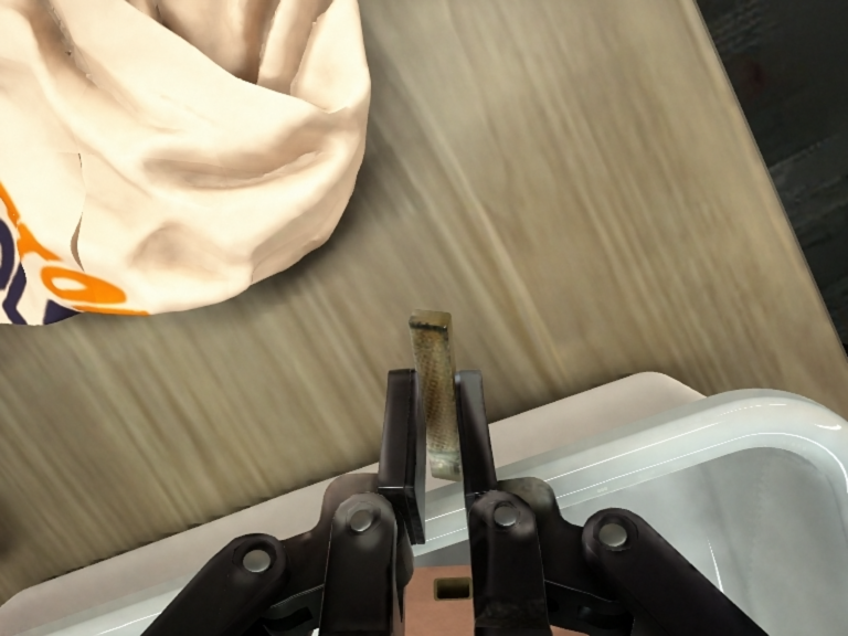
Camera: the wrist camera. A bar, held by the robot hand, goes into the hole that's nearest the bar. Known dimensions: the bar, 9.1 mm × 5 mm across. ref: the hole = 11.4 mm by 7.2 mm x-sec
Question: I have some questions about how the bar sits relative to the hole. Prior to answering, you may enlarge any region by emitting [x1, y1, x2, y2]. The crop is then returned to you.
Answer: [270, 346, 560, 636]
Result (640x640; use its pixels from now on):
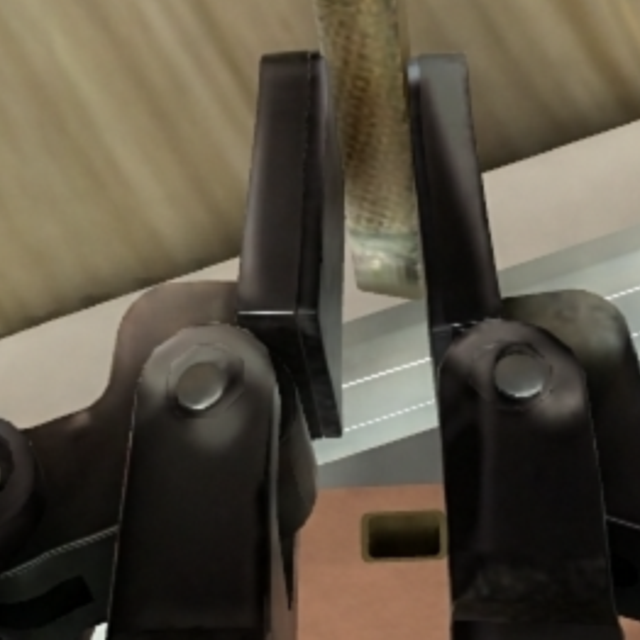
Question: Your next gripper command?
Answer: Swing the bar's back end 8.0° further from the camera, pivoting on its leading end. Turn it 15.4° anticlockwise, as seen from its back end. Shift the bar 2 mm to the left and 2 mm further from the camera. Then guide it straight in.
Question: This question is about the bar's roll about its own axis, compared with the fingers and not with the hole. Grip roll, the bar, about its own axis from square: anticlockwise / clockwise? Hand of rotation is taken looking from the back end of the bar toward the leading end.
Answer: clockwise
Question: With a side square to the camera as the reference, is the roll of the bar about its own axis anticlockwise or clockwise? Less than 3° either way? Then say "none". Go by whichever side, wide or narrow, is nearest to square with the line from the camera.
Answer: clockwise
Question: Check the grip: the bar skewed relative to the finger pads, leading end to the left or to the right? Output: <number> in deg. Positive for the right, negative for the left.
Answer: -0.2
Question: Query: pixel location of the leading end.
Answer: [393, 281]
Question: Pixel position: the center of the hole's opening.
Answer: [403, 535]
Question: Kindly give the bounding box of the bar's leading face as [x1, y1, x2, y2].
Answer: [355, 260, 432, 303]
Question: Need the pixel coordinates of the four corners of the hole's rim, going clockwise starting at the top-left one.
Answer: [367, 516], [438, 513], [441, 555], [367, 559]
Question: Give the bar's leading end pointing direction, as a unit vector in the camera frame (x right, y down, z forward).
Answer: [0.10, 0.75, 0.66]
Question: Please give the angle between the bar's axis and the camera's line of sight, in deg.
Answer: 34.2
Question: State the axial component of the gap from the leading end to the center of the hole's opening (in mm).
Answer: 60
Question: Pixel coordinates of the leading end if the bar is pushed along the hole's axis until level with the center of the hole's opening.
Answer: [416, 549]
